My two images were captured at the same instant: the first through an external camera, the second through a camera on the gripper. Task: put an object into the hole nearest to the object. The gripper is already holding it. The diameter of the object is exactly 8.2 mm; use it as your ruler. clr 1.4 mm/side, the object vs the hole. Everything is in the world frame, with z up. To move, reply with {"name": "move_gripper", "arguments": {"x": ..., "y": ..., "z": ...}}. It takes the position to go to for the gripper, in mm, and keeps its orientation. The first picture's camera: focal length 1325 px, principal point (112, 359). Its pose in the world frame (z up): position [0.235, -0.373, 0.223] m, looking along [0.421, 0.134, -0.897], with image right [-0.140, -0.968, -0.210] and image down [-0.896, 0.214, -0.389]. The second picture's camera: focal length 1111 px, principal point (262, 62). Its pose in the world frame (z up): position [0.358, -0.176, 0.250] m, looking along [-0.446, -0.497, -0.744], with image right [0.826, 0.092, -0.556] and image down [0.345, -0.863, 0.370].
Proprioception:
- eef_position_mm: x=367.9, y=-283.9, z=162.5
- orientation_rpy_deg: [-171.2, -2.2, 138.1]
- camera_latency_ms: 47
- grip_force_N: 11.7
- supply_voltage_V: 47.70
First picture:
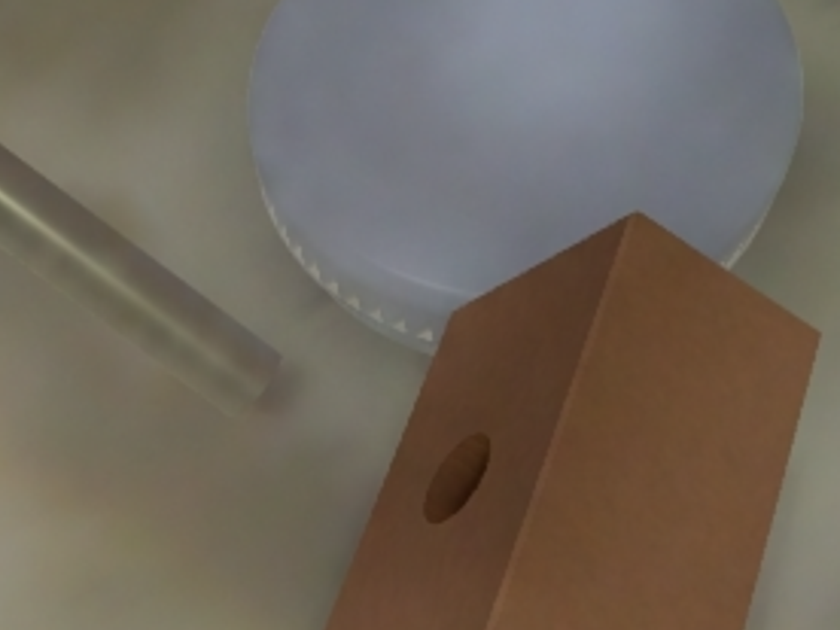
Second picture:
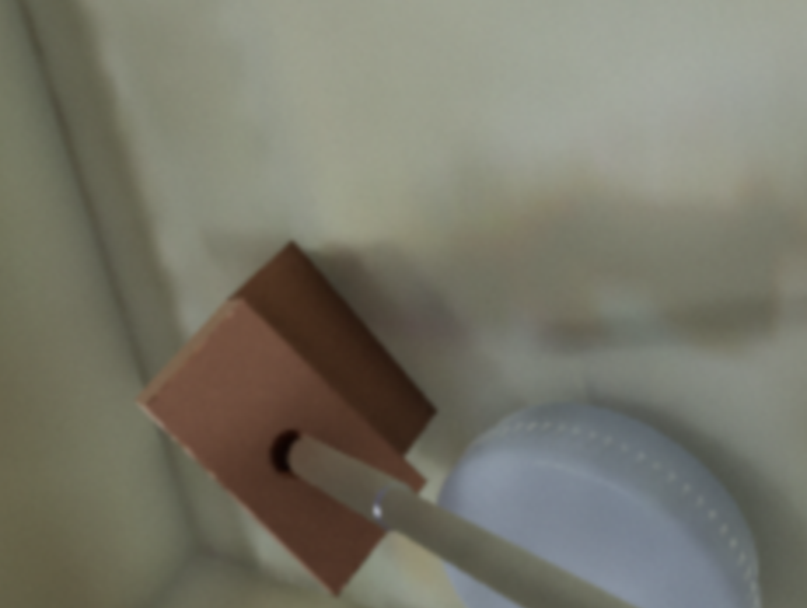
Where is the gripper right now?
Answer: x=367.9, y=-283.9, z=162.5
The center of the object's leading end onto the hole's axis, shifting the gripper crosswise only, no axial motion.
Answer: {"name": "move_gripper", "arguments": {"x": 370.8, "y": -285.3, "z": 161.5}}
